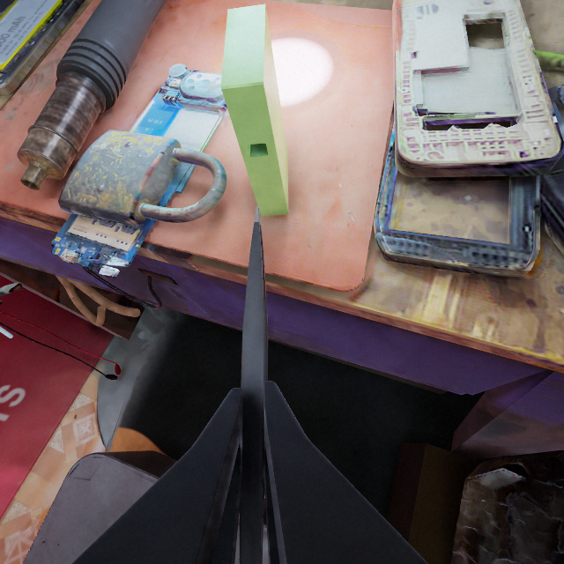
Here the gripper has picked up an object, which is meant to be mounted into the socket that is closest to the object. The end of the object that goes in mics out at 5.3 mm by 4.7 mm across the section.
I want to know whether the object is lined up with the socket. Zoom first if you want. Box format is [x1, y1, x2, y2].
[160, 90, 370, 300]
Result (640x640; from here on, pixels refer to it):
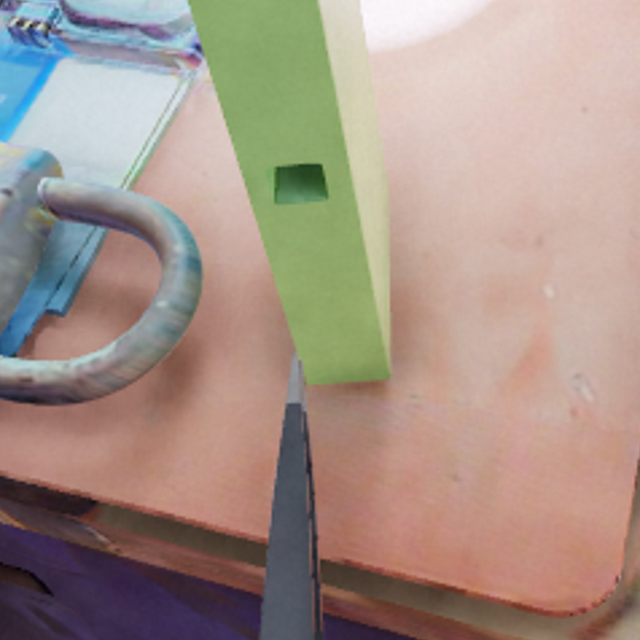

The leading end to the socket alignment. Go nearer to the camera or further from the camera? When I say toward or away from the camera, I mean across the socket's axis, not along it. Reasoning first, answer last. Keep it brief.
Leading end at [297, 356], socket at [297, 184]
Gap along the axis ≈ 24.5 mm
Pushed straight in, it lands at [302, 197]
Its miss has a component of 12.9 px further from the camera
Scale that way ≈ 5.76 px/mm
Offset = 12.9 / 5.76 = 2.2 mm
So: Nearer

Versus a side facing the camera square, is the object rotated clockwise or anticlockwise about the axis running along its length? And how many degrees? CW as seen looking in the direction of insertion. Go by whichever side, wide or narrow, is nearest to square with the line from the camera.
Anticlockwise, 18°

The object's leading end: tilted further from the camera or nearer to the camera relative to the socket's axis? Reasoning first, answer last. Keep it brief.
If it were straight, the object would be seen about 54° from end-on
It's seen about 59° from end-on
Its tail end leans 59 - 54 = 5° further from the camera, so its leading end points nearer to the camera
So: Nearer
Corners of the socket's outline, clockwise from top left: [263, 167], [321, 162], [330, 200], [274, 205]
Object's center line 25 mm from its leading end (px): [293, 554]
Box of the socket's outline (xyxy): [263, 162, 330, 205]
